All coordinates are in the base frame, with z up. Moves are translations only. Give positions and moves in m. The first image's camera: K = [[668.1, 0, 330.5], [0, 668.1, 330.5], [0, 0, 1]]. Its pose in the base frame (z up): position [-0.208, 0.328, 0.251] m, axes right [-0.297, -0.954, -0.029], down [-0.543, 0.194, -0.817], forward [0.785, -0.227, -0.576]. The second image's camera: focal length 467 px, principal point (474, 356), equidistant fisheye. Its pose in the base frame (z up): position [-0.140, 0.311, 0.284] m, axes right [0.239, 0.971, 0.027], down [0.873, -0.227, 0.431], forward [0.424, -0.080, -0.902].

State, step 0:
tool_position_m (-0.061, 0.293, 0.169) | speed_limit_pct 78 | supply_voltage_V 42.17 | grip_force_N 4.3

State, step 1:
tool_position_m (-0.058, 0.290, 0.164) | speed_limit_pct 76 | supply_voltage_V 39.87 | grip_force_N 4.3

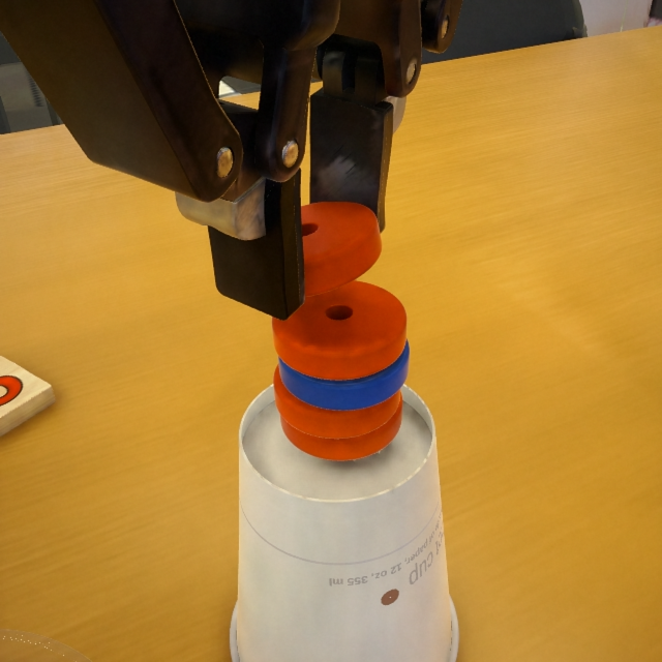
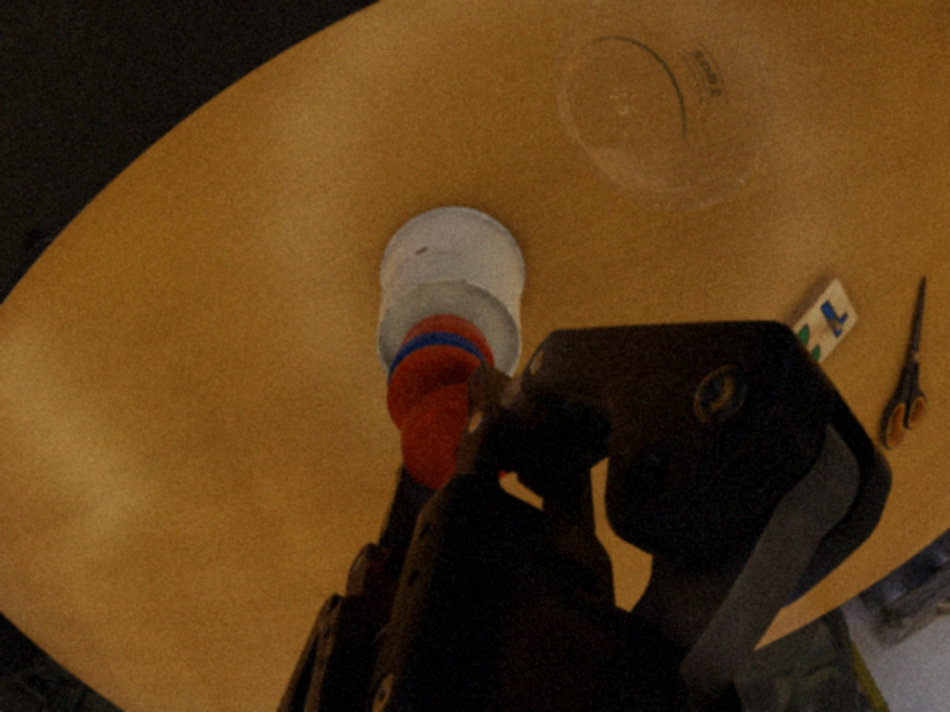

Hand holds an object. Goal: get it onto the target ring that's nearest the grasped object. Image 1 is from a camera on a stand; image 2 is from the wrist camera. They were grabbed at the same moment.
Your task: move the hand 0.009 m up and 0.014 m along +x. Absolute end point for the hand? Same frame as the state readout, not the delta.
(-0.044, 0.290, 0.173)
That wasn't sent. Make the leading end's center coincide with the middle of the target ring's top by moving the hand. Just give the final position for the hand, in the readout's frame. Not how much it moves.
(-0.060, 0.284, 0.149)
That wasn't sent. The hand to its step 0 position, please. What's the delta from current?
(-0.003, 0.003, 0.005)
